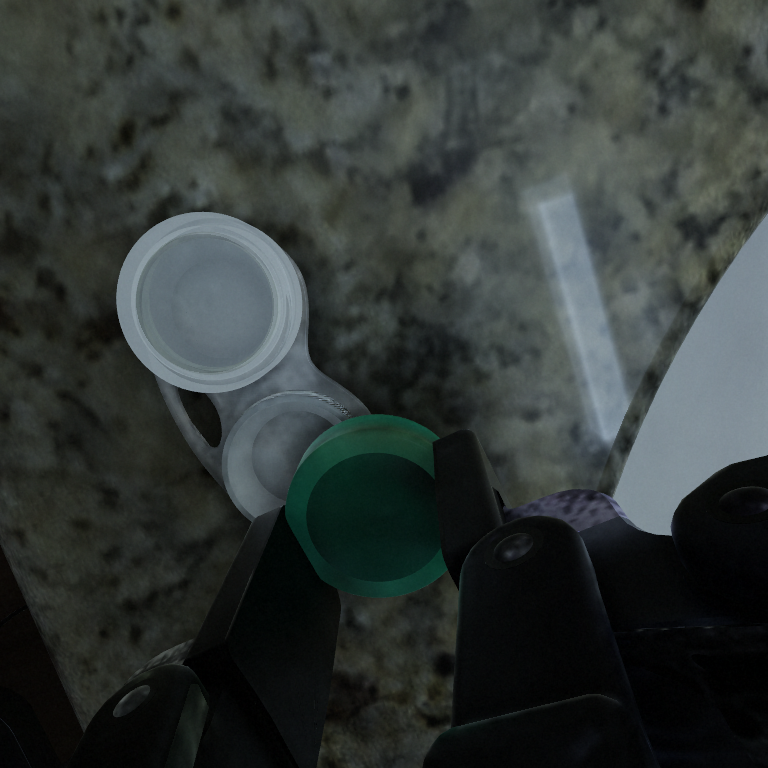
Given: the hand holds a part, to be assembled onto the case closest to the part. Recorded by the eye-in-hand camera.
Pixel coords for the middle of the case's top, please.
x=294, y=467
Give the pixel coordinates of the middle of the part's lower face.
x=379, y=495
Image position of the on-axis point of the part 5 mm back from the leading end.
x=378, y=507
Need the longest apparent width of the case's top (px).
147
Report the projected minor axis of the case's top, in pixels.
139
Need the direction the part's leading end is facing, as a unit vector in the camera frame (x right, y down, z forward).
[0.03, -0.26, 0.97]
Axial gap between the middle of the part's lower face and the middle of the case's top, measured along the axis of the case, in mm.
2 mm
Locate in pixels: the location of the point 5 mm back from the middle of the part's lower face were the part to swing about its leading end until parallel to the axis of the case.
x=378, y=505
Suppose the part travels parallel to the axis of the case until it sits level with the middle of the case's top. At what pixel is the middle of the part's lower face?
x=379, y=490
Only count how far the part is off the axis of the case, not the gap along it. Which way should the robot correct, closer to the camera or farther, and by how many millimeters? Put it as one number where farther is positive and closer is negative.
-1 mm
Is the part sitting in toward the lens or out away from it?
out
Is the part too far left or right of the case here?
right
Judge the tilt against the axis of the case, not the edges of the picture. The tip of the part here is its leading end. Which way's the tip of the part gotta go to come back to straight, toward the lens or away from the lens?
Away
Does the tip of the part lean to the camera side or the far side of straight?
It leans to the camera side, by 6°.
